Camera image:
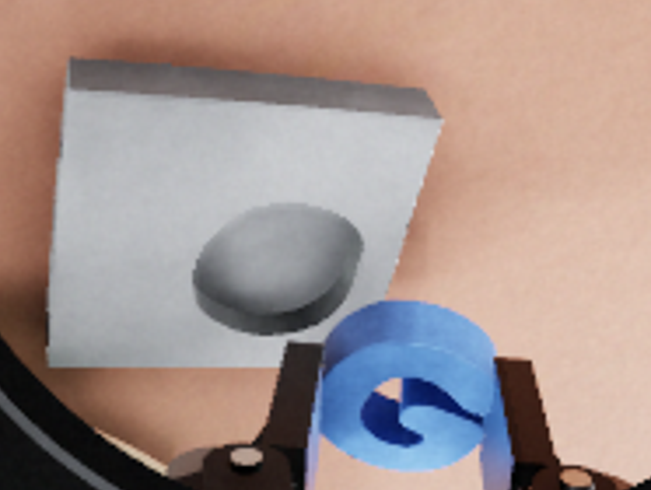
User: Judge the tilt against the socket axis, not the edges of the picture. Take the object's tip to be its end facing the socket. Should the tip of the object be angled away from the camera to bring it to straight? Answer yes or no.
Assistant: no
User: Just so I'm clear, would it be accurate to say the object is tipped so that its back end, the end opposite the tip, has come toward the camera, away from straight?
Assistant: Yes
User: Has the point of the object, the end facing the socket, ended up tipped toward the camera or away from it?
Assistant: Away from it
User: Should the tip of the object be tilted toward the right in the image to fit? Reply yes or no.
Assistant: no
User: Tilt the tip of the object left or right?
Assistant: Left
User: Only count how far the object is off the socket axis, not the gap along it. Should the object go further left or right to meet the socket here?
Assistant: left
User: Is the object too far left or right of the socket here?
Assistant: right
